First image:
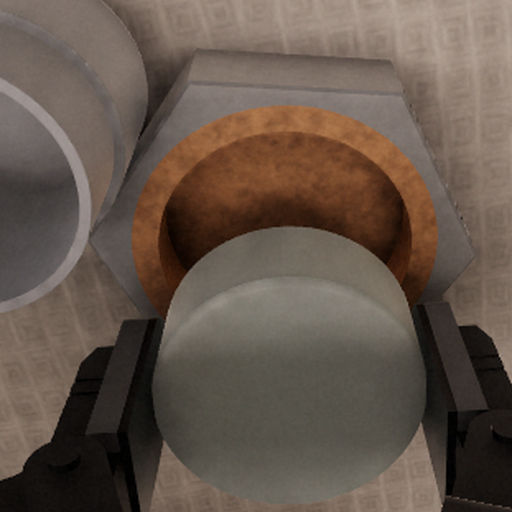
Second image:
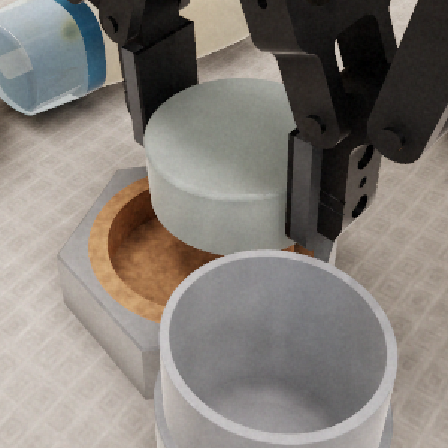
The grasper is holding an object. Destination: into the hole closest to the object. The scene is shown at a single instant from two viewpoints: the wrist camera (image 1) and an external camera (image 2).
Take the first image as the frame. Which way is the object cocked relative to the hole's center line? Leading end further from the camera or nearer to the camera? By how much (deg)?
3.8° further

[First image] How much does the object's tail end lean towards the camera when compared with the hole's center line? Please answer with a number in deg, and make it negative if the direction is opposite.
3.8

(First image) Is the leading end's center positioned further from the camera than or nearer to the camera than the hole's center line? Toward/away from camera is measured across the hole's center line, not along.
Further

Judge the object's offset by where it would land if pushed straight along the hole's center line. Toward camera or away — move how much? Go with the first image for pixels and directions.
16.5 mm toward the camera.

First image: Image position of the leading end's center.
(289, 336)

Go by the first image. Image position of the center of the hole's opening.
(286, 248)

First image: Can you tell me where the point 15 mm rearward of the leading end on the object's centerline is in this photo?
(290, 378)

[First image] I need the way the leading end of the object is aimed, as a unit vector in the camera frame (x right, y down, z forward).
[-0.06, -0.41, 0.91]

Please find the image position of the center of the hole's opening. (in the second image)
(199, 238)

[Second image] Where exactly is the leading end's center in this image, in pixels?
(239, 189)

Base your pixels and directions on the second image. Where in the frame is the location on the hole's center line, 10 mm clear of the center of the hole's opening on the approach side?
(198, 212)

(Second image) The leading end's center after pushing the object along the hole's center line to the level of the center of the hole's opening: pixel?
(238, 210)

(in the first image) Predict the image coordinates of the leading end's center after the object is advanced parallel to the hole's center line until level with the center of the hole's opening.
(289, 313)

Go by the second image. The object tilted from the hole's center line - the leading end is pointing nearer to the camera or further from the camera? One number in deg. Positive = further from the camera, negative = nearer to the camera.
2.9
